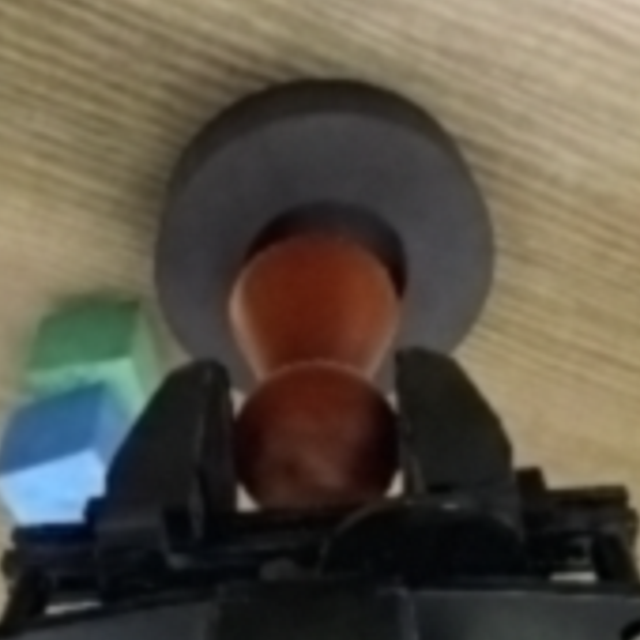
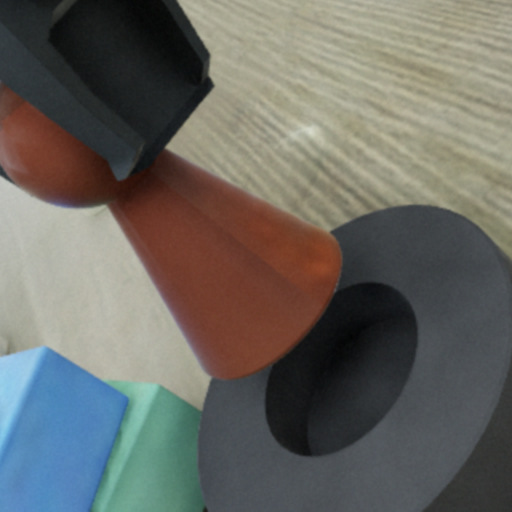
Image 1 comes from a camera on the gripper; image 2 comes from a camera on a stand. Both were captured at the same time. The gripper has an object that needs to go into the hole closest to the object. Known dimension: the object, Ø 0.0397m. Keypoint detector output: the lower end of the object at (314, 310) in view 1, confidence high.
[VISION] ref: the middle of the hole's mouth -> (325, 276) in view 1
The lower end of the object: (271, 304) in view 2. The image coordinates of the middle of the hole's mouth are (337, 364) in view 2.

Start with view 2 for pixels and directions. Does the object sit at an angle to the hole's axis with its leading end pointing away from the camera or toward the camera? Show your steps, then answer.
If it were straight, the object would be seen about 56° from end-on
It's seen about 61° from end-on
Its rear end leans 61 - 56 = 5° away from the camera, so its leading end points toward the camera
Final answer: Toward

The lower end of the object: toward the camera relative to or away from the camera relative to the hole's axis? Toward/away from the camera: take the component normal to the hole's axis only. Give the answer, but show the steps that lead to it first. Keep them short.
View 2: leading end at (271, 304), hole at (337, 364)
View 1: leading end at (314, 310), hole at (325, 276)
Let g be the gap along the axis, d the offset away from view 2's camera, and s the offset downward in view 2
s ≈ -1.5 mm
In view 2 it looks 18.9 mm out along the axis: 0.77 g + 0.64 d = 18.9
In view 1 it looks -3.8 mm across the axis (right is positive): -0.91 d - 0.41 s = -3.8
Solving: g = 20.5 mm, d = 4.9 mm
Final answer: Away

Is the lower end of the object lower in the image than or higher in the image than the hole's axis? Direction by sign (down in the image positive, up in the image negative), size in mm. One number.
-1.5
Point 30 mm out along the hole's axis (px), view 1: (335, 342)
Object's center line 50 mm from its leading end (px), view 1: (316, 426)
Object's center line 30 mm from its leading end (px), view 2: (175, 214)
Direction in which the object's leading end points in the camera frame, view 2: [0.63, 0.66, 0.42]
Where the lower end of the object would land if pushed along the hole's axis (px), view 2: (330, 350)
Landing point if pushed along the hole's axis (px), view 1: (308, 267)
